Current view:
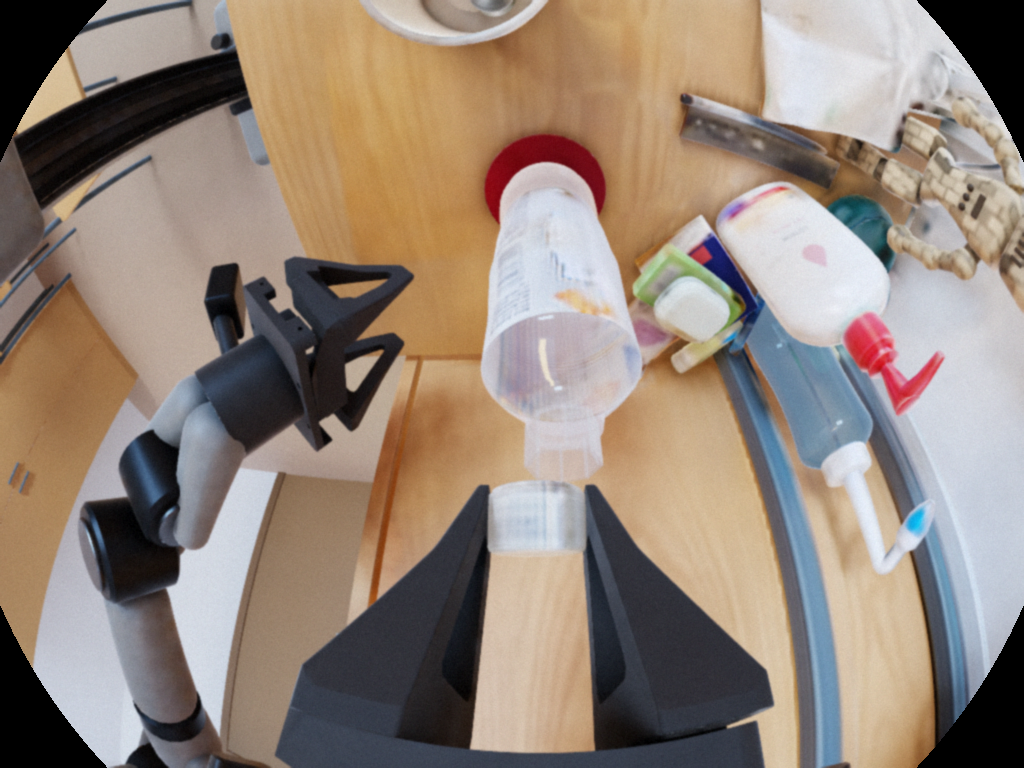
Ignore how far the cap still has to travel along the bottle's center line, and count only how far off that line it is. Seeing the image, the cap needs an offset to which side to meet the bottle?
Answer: The right

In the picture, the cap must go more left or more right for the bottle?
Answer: More right

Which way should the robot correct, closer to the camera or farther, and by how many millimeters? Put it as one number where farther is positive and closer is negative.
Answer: -3.3 mm

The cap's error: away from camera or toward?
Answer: Away from the camera.

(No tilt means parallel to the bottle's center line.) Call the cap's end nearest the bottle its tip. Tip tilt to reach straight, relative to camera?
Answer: 11° away from the camera.
